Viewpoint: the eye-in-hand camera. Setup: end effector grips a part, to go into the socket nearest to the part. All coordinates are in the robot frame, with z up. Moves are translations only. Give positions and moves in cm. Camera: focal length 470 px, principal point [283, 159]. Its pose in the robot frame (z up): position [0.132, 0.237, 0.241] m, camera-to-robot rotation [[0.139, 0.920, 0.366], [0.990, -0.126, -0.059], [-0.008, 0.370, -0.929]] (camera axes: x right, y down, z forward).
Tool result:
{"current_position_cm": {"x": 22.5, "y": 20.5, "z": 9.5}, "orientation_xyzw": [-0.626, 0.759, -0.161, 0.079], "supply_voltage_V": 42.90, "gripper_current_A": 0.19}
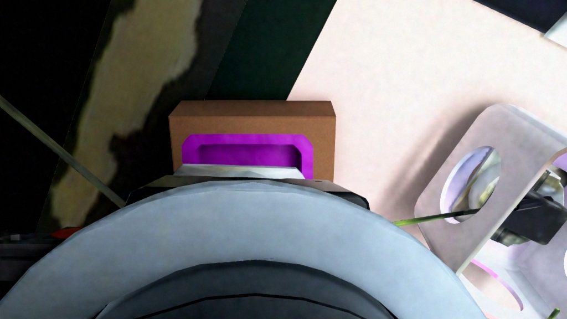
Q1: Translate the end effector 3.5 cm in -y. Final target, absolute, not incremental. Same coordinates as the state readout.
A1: {"x": 22.5, "y": 17.0, "z": 9.5}

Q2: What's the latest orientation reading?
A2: [-0.626, 0.759, -0.161, 0.079]
